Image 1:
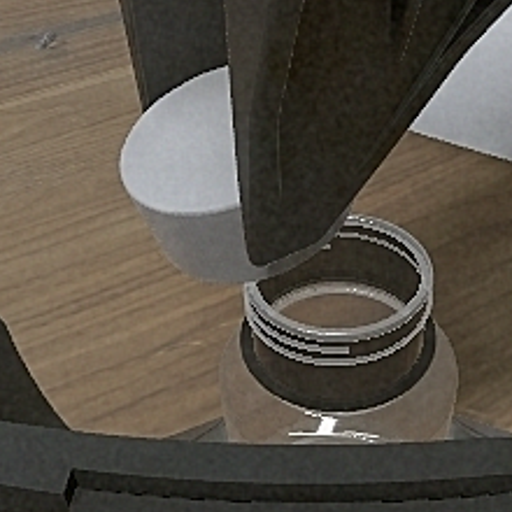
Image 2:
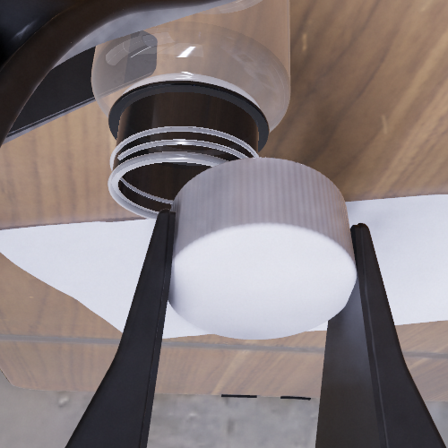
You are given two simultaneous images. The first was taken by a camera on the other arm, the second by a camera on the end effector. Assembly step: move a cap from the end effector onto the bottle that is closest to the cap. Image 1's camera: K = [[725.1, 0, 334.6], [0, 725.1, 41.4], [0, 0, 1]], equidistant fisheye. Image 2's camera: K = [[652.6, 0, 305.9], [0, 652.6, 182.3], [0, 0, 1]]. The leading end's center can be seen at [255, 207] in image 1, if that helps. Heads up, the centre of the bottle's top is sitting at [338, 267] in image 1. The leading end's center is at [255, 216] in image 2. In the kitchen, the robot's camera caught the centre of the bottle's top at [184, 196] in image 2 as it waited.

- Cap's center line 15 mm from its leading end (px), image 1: [226, 145]
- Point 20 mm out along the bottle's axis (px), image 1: [337, 172]
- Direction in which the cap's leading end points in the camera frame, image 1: [0.24, 0.81, 0.54]
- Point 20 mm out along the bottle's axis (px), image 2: [177, 282]
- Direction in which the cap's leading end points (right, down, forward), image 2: [-0.08, -0.71, 0.70]
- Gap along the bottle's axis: 7 mm
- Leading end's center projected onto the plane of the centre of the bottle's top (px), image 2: [256, 186]
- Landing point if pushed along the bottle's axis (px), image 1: [257, 238]
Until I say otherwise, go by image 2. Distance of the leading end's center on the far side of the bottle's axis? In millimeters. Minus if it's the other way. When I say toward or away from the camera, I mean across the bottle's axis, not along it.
-6
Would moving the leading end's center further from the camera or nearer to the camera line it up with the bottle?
Further
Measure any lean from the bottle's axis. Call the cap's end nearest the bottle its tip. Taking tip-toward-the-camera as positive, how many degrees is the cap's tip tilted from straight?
-17 degrees
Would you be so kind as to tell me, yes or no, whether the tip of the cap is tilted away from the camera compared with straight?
Yes
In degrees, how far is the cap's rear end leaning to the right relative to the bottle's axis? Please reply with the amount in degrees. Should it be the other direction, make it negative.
1
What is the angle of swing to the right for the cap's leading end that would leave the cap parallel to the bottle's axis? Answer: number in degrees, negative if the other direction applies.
1
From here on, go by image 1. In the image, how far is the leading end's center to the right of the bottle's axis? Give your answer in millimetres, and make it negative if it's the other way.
-14
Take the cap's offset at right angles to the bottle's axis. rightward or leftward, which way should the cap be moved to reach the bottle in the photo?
rightward
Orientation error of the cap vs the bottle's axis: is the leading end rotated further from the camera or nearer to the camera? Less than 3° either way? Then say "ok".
Further
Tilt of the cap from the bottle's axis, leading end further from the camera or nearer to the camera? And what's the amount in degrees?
Further, 9°
